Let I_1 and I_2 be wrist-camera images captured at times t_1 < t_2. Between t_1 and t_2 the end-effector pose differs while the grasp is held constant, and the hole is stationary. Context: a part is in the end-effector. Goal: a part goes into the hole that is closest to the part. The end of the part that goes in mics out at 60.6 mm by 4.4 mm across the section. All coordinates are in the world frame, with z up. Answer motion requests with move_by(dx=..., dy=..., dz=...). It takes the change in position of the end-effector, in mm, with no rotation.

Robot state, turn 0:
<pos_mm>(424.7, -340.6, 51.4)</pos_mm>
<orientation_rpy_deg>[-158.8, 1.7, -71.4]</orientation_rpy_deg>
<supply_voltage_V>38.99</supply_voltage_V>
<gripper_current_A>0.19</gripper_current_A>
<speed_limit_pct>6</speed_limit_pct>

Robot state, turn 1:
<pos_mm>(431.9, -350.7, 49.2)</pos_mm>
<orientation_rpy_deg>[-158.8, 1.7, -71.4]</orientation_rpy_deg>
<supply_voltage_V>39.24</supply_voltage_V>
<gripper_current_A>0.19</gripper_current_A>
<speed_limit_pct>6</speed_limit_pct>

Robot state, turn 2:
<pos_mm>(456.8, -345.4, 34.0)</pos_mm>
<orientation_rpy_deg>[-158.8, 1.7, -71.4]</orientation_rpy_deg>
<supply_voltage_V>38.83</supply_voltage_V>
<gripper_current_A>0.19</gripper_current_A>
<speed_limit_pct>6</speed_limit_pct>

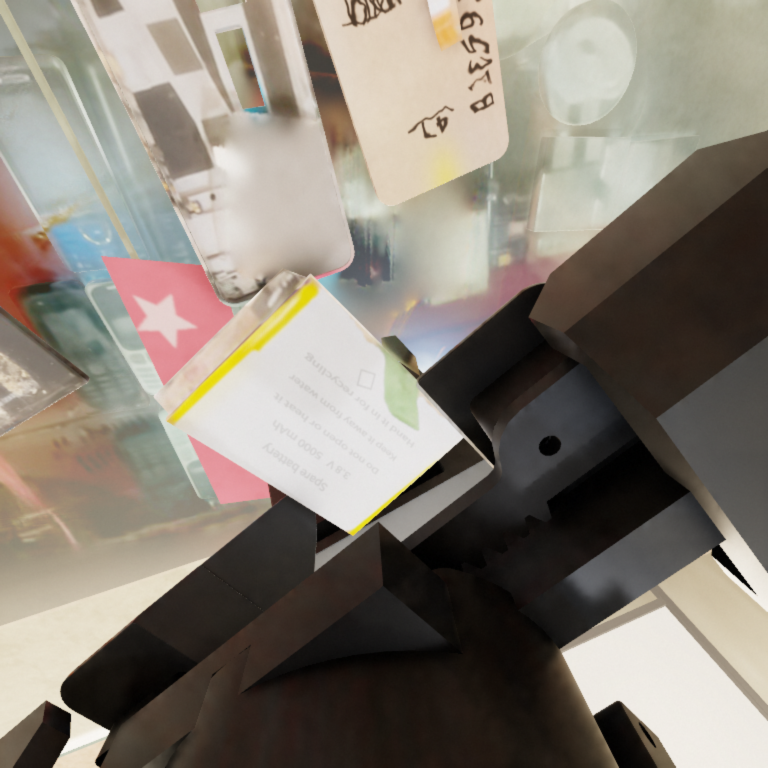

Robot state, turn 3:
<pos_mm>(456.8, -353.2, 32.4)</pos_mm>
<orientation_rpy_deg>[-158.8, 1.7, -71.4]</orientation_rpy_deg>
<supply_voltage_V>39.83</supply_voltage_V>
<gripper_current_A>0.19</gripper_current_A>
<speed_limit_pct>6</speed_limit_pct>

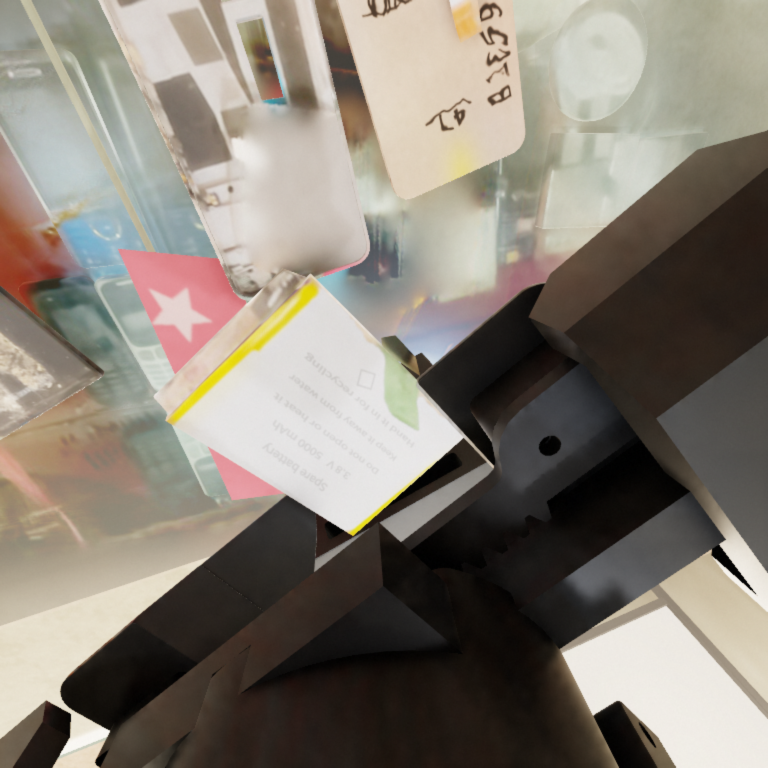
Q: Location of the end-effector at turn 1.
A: (431.9, -350.7, 49.2)
